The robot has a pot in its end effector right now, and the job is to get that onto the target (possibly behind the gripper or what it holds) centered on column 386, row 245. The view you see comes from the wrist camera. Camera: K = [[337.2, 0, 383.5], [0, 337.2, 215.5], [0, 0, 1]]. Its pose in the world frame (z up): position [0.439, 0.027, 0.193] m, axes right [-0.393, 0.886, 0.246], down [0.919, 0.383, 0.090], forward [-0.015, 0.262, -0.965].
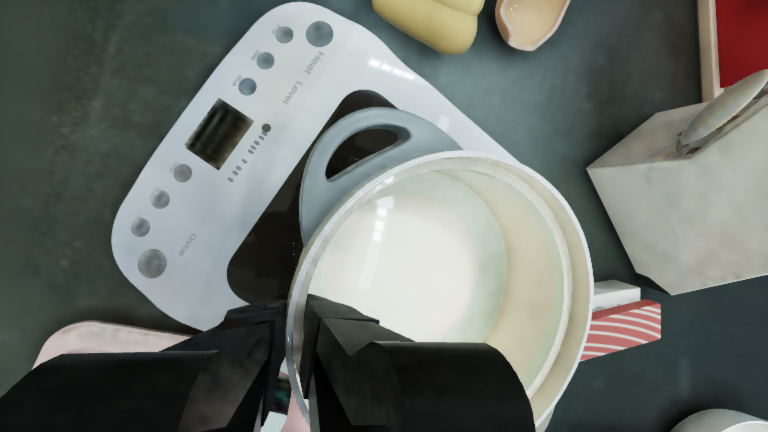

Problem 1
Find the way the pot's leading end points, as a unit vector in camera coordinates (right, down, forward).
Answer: [-0.30, -0.11, 0.95]

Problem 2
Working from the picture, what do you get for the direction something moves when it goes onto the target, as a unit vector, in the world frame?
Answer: [0.00, 0.00, -1.00]

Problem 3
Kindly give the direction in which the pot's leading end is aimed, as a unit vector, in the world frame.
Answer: [0.00, -0.06, -1.00]

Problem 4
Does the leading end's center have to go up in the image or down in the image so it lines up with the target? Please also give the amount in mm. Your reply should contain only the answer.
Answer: Up, 15 mm

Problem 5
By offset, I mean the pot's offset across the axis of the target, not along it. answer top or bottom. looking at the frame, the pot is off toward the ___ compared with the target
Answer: bottom

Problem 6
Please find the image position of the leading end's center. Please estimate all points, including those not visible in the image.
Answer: (403, 275)

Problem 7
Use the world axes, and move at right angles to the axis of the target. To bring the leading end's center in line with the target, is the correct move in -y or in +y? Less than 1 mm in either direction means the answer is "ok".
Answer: -y

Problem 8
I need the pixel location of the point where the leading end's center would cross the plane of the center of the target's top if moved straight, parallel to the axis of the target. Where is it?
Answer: (400, 273)

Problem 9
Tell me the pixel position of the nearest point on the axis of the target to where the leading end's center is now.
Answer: (388, 246)

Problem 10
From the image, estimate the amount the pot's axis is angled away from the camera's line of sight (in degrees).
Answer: 26.7°

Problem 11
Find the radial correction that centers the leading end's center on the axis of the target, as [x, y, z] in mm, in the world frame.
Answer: [-10.6, -12.8, 0.0]

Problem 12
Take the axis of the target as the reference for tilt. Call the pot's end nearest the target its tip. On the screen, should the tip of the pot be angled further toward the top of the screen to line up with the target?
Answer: No

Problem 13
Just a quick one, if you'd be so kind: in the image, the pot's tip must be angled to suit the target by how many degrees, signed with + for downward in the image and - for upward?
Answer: +1.5°

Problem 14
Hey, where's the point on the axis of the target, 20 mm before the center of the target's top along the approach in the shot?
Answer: (397, 252)

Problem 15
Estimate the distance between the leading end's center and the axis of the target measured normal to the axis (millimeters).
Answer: 17 mm
